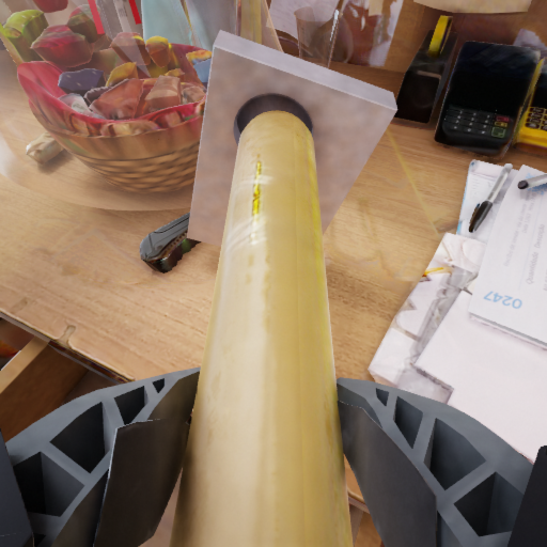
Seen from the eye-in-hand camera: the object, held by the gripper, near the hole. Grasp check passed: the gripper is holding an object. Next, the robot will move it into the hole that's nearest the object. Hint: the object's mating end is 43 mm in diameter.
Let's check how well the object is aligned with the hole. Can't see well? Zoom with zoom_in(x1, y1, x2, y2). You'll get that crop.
zoom_in(50, 40, 380, 370)
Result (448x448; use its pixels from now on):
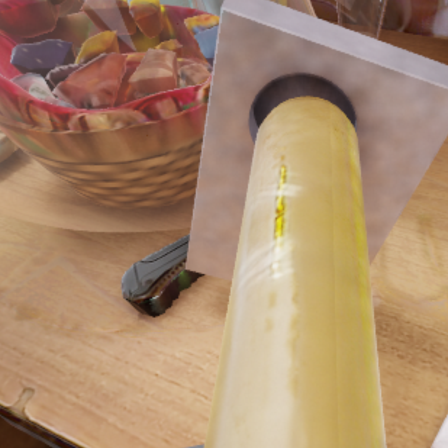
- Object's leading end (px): [307, 143]
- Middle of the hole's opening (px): [302, 128]
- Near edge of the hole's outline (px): [309, 73]
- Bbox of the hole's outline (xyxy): [248, 72, 356, 174]
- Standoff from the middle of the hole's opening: 7 mm
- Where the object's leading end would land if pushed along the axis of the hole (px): [308, 135]
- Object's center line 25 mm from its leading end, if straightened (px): [302, 178]
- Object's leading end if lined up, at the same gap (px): [301, 136]
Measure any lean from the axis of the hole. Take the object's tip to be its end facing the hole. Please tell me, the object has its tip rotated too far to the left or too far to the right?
Too far to the left.
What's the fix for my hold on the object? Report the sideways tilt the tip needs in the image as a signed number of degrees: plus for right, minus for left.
3°
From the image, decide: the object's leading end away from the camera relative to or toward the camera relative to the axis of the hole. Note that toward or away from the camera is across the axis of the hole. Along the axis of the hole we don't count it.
Away
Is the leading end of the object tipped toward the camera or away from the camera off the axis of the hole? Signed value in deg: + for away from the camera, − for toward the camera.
2
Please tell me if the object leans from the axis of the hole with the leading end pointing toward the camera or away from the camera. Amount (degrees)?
Away, 2 degrees
